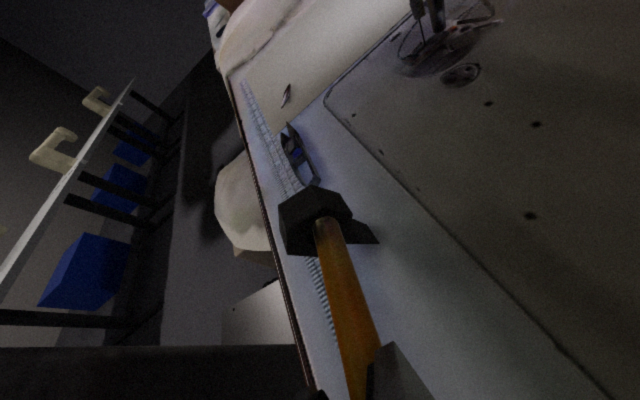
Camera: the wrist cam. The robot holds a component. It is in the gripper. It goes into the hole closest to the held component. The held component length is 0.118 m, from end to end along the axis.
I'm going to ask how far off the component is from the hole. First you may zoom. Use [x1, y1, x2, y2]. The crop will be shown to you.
[250, 190, 420, 360]
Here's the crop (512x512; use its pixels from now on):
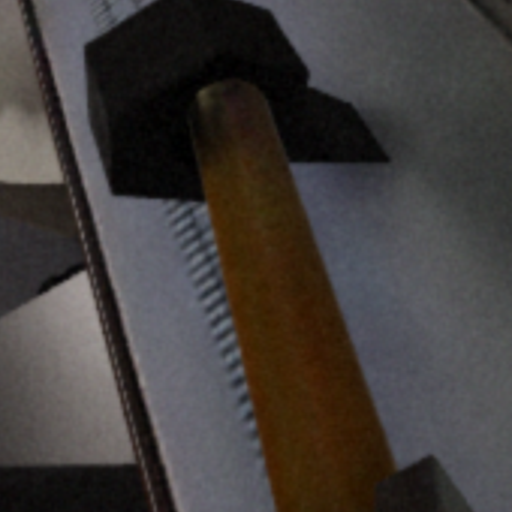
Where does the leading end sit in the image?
(226, 106)
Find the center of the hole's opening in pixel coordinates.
(210, 136)
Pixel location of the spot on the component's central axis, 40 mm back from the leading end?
(299, 360)
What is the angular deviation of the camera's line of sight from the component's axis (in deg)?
39 degrees
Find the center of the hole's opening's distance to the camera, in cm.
11.2 cm
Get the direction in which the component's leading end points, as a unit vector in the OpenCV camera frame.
[-0.16, -0.52, 0.84]
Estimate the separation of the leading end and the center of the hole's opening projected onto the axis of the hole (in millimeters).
4.1 mm
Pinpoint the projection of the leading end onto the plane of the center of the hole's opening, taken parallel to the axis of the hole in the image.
(215, 86)
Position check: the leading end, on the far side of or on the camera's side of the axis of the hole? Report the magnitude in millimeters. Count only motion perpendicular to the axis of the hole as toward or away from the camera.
camera's side, 11.2 mm
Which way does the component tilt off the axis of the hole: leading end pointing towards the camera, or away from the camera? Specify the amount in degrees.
away, 15 degrees
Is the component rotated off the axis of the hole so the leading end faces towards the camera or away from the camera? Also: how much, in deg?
away, 15 degrees
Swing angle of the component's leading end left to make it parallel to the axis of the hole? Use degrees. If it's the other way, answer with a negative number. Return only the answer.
7
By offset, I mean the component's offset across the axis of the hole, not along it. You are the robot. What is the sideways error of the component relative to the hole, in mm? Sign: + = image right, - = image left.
+4.1 mm
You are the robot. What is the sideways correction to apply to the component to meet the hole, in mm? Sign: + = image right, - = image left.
-4.1 mm
